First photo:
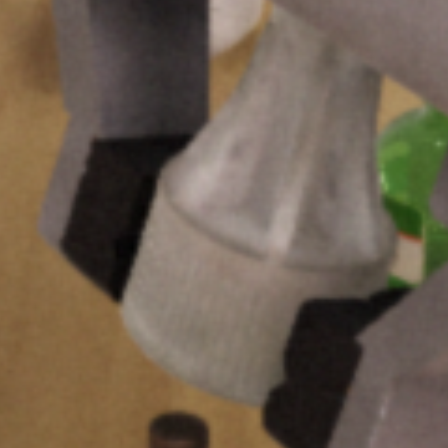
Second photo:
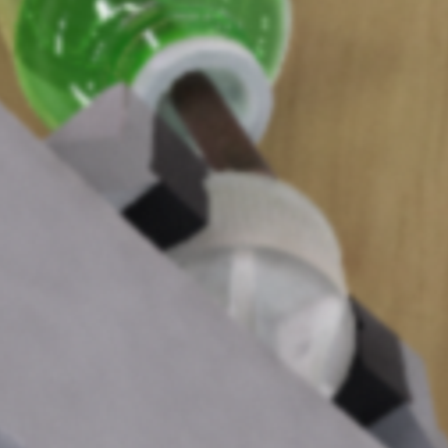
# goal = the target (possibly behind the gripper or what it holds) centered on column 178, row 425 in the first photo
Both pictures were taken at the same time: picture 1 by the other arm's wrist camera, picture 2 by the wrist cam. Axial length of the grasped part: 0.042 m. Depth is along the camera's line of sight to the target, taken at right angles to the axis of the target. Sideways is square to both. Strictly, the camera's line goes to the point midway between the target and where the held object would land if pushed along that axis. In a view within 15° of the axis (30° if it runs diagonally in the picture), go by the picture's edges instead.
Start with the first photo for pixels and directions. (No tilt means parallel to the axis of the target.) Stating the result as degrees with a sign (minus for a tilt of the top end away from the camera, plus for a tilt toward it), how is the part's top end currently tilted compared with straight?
+3°
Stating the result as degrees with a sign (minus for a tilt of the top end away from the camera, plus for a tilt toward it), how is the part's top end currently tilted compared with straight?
+3°
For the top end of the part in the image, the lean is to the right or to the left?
right
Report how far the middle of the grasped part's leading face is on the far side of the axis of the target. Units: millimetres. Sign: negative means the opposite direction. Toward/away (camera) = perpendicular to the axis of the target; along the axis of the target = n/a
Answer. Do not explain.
5
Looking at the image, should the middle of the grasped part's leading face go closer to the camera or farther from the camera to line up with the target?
Closer
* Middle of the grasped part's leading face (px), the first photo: (242, 336)
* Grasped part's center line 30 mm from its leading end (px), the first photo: (309, 103)
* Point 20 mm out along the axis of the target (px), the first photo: (180, 262)
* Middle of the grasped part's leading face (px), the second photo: (224, 272)
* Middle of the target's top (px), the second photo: (257, 197)
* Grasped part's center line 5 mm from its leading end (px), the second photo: (227, 293)
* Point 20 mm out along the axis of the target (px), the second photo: (311, 280)
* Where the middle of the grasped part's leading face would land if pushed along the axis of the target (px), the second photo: (204, 235)
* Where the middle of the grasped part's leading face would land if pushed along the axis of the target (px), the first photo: (241, 406)
